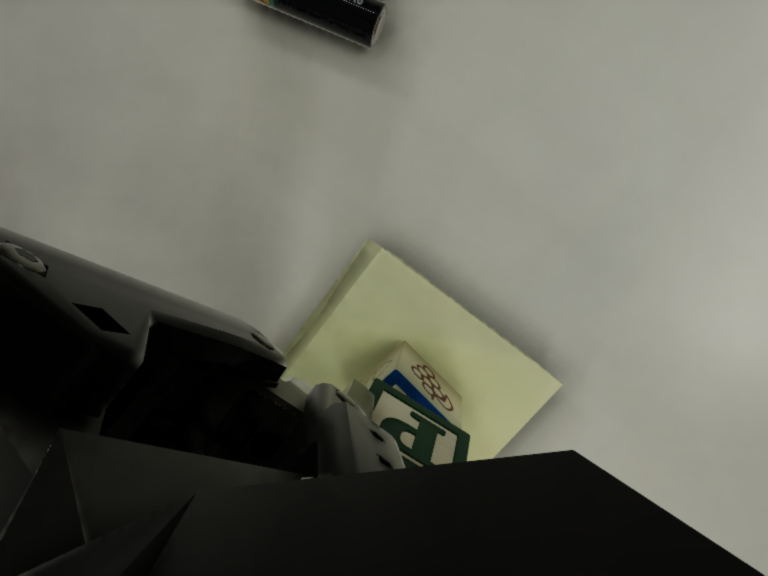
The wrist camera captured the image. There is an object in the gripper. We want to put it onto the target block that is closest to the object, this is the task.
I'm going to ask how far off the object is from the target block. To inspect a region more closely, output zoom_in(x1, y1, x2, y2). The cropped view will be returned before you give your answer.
zoom_in(250, 240, 560, 550)
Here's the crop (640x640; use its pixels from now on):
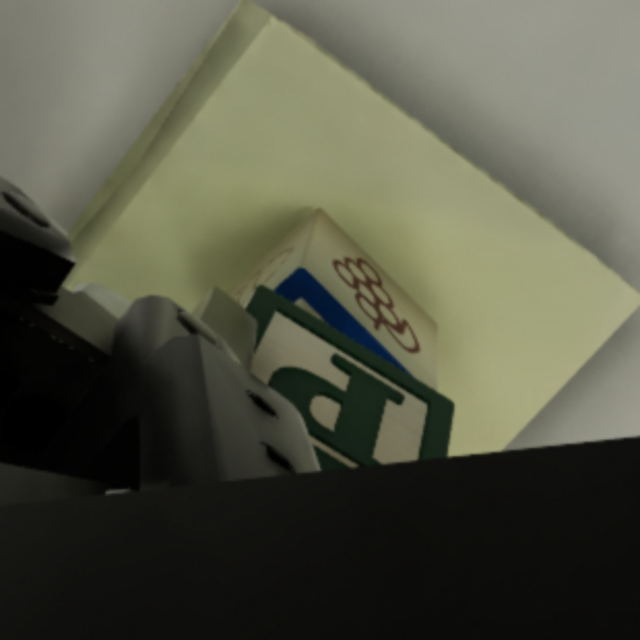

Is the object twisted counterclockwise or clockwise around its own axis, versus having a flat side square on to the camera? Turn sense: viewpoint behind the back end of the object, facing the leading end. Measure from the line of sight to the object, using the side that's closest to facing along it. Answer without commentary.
clockwise

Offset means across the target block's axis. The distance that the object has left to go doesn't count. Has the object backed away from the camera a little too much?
No

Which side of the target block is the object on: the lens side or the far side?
the lens side

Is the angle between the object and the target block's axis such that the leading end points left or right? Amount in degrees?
right, 4 degrees

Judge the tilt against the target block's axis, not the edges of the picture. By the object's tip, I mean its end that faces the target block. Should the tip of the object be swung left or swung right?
It should be swung left.
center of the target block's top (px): x=300, y=395
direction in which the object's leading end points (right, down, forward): [0.21, -0.27, 0.94]
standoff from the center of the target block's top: 23.1 mm

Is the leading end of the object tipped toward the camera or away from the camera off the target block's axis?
toward

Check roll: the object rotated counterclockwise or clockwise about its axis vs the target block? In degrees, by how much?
counterclockwise, 15 degrees

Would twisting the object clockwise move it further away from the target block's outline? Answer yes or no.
No
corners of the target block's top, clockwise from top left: x=165, y=388, x=299, y=265, x=439, y=401, x=300, y=518
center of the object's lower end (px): x=302, y=424
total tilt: 5 degrees
